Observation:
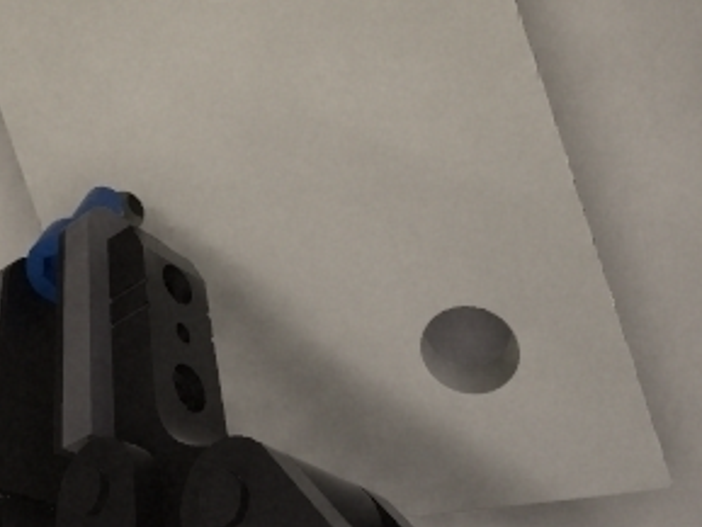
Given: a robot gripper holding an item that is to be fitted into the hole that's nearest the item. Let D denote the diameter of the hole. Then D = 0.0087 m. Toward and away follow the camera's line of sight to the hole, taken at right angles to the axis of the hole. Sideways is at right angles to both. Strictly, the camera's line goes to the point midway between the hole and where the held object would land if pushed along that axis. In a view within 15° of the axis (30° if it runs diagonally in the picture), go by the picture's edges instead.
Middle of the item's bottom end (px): (104, 203)
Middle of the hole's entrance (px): (124, 212)
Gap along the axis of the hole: 12 mm
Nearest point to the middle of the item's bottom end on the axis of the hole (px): (99, 227)
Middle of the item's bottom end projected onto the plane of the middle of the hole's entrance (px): (129, 190)
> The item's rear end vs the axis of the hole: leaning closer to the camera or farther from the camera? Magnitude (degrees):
Hard to tell from this view: probably between 15° closer and 20° farther. I'd look again from closer, or from another side.
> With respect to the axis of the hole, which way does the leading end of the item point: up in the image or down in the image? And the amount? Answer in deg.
Unclear from this view: probably between 22° up and 13° down. I'd look again from closer, or from another side.
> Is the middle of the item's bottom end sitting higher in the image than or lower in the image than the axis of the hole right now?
Higher
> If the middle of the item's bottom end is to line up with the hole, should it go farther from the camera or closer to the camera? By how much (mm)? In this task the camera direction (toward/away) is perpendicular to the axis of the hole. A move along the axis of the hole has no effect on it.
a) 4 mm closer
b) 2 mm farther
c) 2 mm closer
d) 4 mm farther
d
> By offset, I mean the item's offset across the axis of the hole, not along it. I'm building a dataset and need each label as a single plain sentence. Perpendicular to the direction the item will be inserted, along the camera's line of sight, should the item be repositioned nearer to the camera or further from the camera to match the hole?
It should be repositioned further from the camera.
